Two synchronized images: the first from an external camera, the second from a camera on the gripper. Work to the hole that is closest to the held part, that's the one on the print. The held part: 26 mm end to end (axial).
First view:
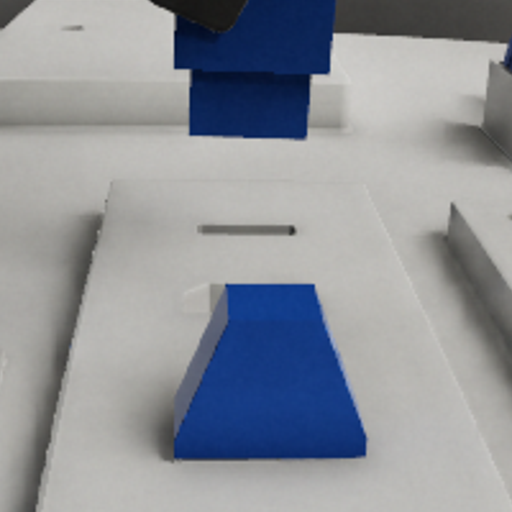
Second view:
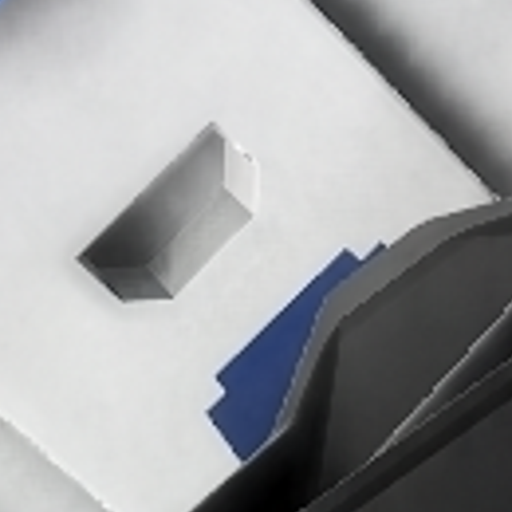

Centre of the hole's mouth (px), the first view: (249, 297)
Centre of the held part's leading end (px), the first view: (247, 128)
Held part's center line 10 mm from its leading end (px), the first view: (250, 61)
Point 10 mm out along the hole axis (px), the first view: (251, 232)
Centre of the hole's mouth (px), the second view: (180, 223)
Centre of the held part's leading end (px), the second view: (308, 341)
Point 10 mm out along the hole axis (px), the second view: (207, 252)
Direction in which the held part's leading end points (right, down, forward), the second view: [-0.32, -0.23, 0.92]
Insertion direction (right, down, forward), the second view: [-0.37, -0.27, 0.89]
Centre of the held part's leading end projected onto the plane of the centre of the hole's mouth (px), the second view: (237, 268)
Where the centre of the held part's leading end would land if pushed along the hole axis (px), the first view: (242, 275)
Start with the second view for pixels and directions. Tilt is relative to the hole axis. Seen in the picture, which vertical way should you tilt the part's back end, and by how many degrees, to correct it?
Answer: Down, 2.9°
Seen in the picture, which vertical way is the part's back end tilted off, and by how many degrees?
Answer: Up, 2.9°
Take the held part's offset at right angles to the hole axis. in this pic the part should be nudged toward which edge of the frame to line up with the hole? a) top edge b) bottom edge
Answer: a
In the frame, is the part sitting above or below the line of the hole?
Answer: Below
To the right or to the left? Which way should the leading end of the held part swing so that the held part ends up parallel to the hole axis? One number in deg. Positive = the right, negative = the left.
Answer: -3.2
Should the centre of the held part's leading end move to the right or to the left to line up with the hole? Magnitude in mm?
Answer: 5.6 mm left
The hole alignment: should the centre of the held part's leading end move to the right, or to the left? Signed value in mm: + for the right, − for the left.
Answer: -5.6
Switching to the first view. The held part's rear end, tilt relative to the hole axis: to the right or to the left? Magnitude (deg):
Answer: 0.7° right
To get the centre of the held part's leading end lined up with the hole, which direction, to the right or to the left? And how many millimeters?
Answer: 1.1 mm right
